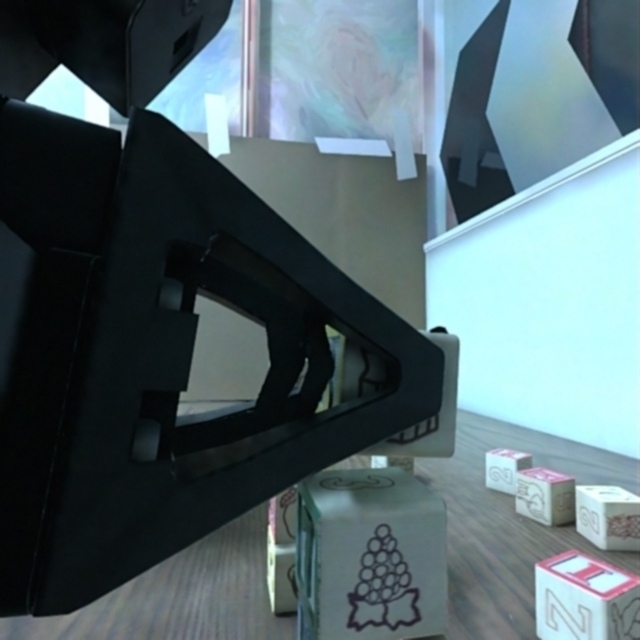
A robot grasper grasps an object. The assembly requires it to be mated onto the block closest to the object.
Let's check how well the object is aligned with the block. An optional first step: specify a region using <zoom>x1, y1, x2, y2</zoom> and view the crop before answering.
<zoom>230, 300, 500, 570</zoom>
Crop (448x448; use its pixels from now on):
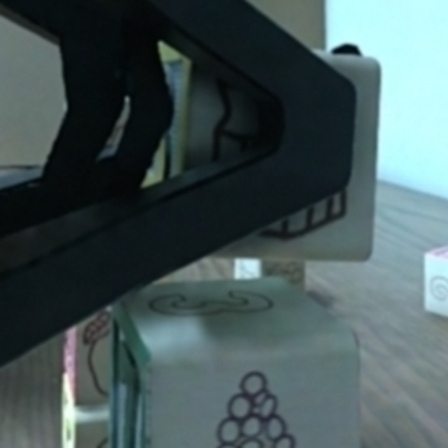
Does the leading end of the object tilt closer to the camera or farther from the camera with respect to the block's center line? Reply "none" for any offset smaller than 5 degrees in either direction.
none
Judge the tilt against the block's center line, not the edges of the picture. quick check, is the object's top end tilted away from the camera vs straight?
yes
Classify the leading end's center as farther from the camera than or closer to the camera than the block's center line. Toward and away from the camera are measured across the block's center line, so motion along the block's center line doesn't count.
farther
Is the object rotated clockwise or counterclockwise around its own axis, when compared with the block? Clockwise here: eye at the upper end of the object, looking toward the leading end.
counterclockwise
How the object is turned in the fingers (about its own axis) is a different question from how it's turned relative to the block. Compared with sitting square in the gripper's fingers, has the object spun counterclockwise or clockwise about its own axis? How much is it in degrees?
clockwise, 8 degrees
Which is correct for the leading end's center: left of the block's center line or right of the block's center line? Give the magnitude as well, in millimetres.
right, 2 mm
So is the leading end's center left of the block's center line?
no
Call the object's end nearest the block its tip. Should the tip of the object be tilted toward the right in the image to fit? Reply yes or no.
yes
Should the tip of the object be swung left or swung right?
It should be swung right.
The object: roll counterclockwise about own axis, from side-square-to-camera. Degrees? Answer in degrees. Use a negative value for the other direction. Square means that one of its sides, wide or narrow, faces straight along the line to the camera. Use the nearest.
23
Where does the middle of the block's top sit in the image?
[222, 304]
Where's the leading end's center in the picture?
[235, 241]
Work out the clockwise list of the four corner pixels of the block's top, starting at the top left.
[110, 282], [278, 273], [360, 331], [145, 347]
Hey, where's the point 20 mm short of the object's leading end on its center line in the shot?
[244, 113]
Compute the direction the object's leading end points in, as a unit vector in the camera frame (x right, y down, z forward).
[-0.08, 0.99, -0.10]
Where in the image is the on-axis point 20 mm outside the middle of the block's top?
[223, 173]
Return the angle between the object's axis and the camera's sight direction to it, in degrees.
80 degrees
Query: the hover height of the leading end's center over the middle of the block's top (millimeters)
9 mm
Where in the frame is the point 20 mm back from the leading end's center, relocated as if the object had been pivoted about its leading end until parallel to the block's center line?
[236, 113]
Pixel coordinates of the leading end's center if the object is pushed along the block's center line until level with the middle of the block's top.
[235, 301]
